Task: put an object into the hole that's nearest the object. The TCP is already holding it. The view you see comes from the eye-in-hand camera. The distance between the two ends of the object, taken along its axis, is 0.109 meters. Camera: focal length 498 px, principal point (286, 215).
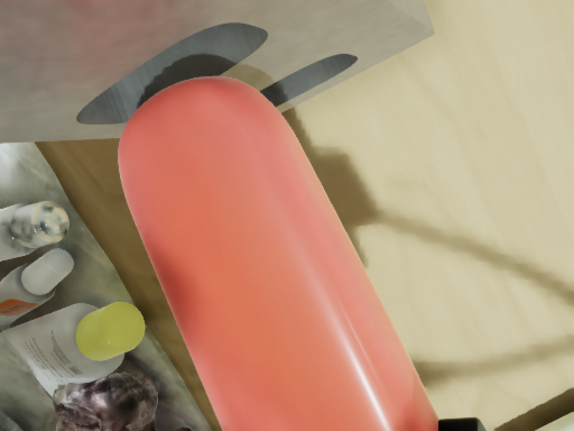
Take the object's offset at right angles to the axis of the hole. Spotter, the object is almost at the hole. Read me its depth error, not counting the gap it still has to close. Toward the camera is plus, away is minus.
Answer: +3.8 mm
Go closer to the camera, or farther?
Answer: Farther.
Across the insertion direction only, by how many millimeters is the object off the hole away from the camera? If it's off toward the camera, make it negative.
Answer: -3.8 mm
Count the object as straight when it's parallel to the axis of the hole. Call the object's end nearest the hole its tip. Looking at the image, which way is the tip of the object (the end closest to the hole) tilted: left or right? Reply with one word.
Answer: left
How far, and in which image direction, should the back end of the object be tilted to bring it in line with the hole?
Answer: 5° to the left
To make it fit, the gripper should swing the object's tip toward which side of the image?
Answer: Right
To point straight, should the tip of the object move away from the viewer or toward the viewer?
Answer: away
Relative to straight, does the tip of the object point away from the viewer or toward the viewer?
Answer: toward
